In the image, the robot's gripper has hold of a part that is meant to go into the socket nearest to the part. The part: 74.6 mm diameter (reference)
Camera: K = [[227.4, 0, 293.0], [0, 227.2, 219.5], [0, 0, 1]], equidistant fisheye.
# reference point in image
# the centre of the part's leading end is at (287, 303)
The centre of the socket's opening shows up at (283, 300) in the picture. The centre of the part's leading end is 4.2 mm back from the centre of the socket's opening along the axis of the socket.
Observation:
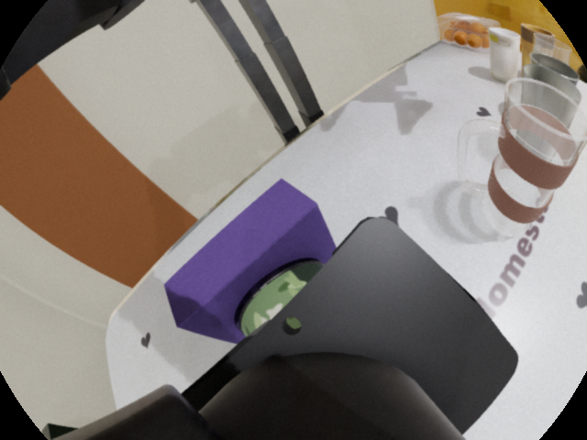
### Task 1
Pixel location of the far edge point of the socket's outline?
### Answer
(296, 316)

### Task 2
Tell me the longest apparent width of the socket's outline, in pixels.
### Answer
107 px

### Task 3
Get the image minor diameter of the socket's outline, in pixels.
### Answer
50 px

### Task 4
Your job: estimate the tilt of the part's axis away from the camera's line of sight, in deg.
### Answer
61 degrees

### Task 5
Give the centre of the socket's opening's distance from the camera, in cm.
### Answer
16.1 cm

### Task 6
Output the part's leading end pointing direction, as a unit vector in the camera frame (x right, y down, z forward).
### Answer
[-0.56, -0.46, 0.69]

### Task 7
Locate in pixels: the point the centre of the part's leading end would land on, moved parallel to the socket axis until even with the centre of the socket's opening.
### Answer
(284, 299)

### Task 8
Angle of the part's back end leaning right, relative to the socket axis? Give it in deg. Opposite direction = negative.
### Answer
0

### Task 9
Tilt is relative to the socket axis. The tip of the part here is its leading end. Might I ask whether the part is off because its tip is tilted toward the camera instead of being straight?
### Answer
No
